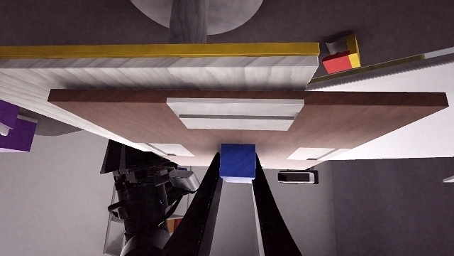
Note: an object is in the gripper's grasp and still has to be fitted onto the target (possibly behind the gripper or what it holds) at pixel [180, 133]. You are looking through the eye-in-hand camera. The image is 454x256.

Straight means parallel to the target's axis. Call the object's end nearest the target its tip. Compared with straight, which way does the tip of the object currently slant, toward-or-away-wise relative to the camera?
Away from the camera
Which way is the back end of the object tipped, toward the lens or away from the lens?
Toward the lens
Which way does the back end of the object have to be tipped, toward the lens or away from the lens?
Away from the lens
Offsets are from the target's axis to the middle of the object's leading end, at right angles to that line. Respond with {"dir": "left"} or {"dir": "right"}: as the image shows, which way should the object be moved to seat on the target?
{"dir": "left"}
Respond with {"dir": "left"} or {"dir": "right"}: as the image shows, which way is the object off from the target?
{"dir": "right"}
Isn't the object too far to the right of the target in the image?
Yes
